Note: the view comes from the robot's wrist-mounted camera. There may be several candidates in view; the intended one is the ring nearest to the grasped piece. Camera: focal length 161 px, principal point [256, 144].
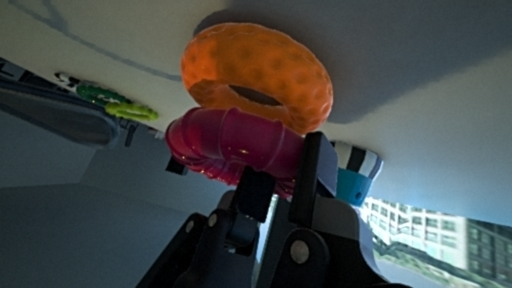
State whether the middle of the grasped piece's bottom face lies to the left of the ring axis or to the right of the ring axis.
Right

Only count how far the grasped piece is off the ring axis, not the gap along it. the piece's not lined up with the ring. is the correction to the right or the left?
to the left

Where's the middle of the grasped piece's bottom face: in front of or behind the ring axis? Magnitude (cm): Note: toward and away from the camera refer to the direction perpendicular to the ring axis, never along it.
1.42 cm behind

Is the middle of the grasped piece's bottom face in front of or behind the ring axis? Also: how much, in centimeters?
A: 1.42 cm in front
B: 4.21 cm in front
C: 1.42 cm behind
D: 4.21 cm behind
C

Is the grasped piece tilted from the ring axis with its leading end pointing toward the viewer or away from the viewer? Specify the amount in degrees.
12 degrees away

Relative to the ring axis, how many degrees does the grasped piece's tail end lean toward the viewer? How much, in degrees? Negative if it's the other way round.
12

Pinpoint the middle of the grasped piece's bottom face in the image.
[250, 145]

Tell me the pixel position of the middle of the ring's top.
[249, 115]

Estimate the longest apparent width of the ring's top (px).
132

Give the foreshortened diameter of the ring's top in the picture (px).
52

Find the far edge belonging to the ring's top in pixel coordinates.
[245, 132]

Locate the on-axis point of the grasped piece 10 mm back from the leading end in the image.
[246, 158]

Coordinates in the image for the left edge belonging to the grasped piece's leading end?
[191, 126]

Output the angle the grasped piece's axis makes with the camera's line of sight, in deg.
66

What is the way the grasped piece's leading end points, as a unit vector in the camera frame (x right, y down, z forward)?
[0.25, -0.87, 0.42]

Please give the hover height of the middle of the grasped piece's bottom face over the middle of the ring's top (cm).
1.46

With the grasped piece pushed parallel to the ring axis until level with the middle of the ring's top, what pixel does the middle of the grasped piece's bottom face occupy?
[256, 125]
